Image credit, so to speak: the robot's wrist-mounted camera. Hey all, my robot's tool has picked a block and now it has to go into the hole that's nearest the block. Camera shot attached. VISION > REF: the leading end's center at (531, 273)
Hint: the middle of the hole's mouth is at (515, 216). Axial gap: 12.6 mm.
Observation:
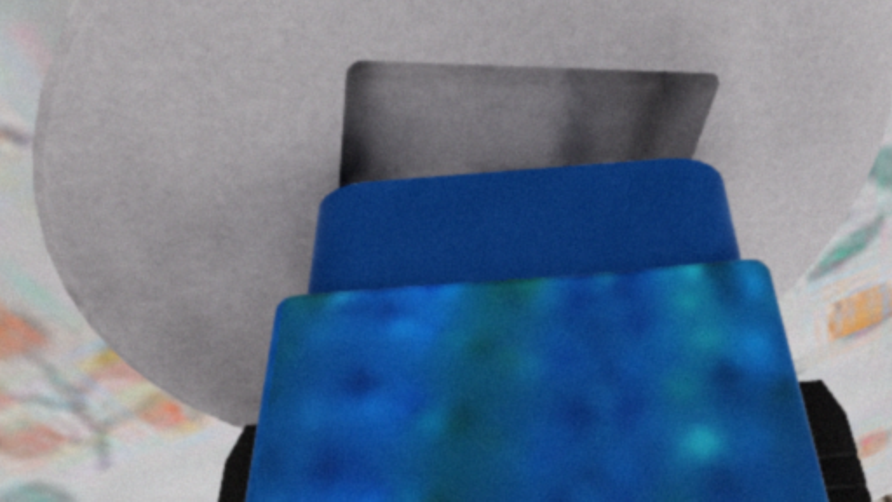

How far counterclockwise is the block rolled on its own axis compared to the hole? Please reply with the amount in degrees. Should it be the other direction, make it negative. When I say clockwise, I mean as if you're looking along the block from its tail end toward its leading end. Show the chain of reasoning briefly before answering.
Across its leading end, its midline runs from (356, 286) to (707, 259)
Matched to the hole, that would run from (351, 259) to (694, 285)
So it's rolled about 17° counterclockwise
=> 17

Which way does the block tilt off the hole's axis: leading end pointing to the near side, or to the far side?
Near side

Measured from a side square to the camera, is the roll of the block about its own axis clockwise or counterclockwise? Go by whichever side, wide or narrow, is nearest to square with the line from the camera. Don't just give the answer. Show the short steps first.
Across its leading end, its midline runs from (356, 286) to (707, 259)
Square to the camera, that would run from (354, 283) to (706, 263)
So it's rolled about 3° counterclockwise
=> Counterclockwise

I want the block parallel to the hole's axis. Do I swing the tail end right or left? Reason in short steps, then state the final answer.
Leading end at (531, 273)
30 mm back along its center line: (540, 455)
If it were straight, that would be at (584, 428)
The difference has a component of 51.1 px left
At about 7.1 px/mm, that's 51.1 / 7.1 = 7.2 mm
Its tail end leans asin(7.2 / 30) = 14° that way, so its leading end points right
=> Right
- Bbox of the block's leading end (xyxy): [303, 151, 731, 357]
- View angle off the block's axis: 61°
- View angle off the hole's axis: 45°
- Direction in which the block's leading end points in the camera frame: [-0.06, -0.81, 0.58]
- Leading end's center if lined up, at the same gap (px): (533, 267)
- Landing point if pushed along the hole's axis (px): (514, 222)
